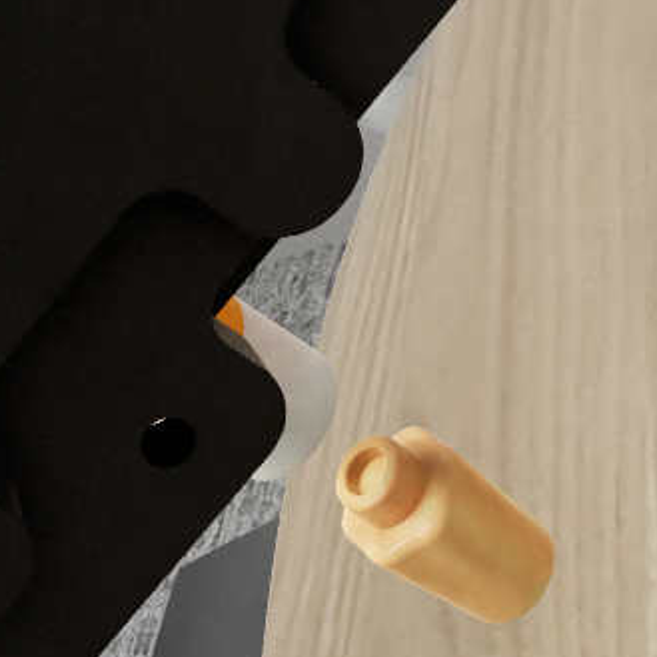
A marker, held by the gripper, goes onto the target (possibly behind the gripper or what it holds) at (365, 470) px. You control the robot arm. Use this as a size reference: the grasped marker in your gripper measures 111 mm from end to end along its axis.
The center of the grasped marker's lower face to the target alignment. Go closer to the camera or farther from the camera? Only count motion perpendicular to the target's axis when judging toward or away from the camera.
farther

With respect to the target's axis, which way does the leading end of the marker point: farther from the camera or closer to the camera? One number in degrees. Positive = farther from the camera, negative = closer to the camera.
3

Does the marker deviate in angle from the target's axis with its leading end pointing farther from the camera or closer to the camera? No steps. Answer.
farther
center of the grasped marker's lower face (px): (284, 414)
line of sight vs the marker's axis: 51°
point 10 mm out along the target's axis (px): (312, 433)
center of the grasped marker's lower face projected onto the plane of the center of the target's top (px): (382, 482)
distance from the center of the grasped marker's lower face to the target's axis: 4.1 mm
